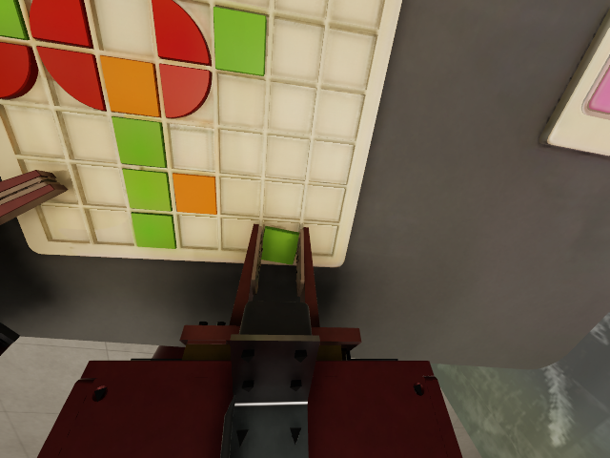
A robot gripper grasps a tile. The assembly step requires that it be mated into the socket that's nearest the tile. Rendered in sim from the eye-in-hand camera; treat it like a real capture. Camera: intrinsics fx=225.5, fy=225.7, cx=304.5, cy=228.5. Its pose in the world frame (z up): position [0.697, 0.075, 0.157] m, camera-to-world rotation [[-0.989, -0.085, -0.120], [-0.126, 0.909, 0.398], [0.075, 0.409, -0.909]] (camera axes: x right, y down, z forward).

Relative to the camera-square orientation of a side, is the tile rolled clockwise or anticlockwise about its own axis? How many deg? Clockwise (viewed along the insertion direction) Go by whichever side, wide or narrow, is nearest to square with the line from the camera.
clockwise, 8 degrees

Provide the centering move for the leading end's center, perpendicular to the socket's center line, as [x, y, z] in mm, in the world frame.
[0.1, -4.9, 0.0]

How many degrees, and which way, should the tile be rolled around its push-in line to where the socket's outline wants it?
7° counterclockwise.

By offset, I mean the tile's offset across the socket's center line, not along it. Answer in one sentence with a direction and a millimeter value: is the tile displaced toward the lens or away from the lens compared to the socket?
It is displaced 4.9 mm away from the lens.

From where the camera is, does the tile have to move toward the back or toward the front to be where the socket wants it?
front

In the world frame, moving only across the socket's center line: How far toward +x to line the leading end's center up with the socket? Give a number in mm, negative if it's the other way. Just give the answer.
0.1

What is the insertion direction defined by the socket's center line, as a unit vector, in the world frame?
[0.00, 0.00, -1.00]

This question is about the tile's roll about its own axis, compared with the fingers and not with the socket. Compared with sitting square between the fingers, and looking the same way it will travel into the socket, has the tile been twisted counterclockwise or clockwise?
clockwise
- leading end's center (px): [279, 244]
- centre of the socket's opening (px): [279, 238]
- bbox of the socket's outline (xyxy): [260, 220, 300, 255]
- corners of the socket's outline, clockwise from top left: [262, 220], [300, 223], [295, 255], [260, 252]
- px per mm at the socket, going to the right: 1.4
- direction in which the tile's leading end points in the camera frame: [-0.07, -0.43, 0.90]
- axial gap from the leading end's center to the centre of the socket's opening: 0.7 mm
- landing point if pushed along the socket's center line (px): [279, 244]
